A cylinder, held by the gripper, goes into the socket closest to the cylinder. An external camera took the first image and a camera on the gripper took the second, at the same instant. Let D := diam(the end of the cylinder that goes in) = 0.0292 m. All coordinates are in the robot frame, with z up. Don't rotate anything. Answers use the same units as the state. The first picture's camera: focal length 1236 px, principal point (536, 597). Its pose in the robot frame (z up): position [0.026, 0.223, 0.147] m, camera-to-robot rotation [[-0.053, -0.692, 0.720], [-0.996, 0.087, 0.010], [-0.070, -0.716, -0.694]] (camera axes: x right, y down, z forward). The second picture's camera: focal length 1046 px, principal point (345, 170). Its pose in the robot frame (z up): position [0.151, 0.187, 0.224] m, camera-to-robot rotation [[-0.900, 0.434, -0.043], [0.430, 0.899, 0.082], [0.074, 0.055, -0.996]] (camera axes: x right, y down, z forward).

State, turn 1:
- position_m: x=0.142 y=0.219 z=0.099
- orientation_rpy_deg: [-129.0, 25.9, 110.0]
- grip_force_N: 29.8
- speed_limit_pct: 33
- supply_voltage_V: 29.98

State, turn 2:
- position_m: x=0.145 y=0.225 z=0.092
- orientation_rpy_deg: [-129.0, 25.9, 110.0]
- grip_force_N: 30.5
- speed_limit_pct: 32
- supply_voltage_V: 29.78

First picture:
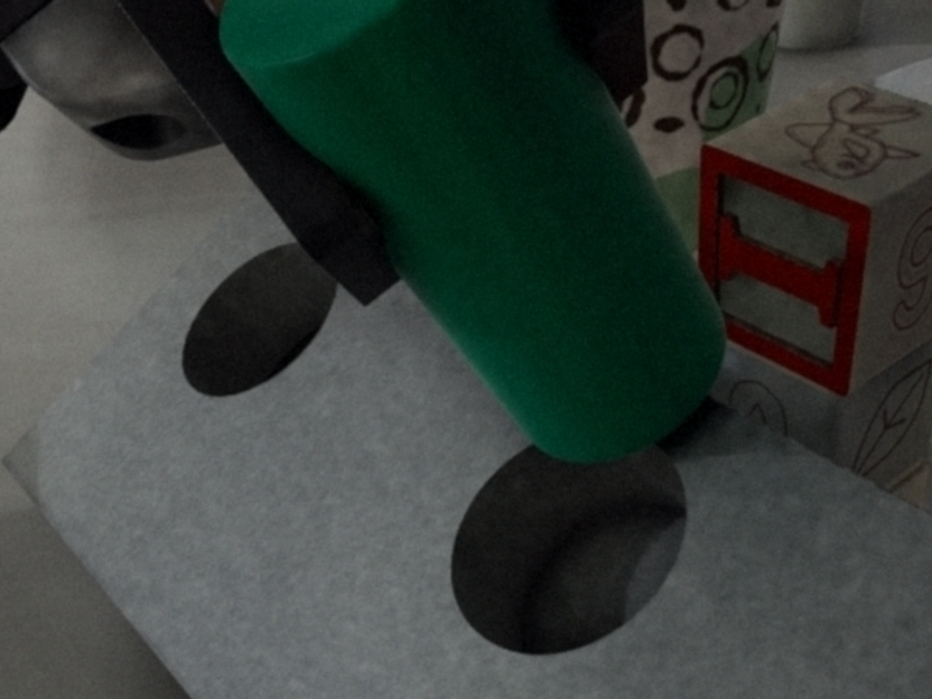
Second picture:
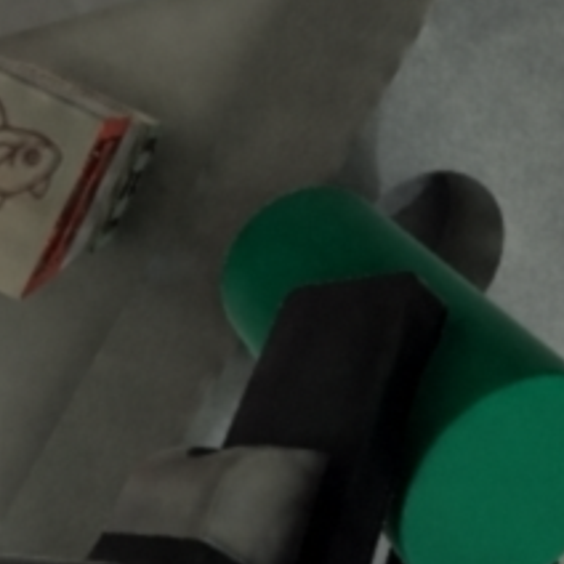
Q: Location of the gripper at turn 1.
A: x=0.142 y=0.219 z=0.099
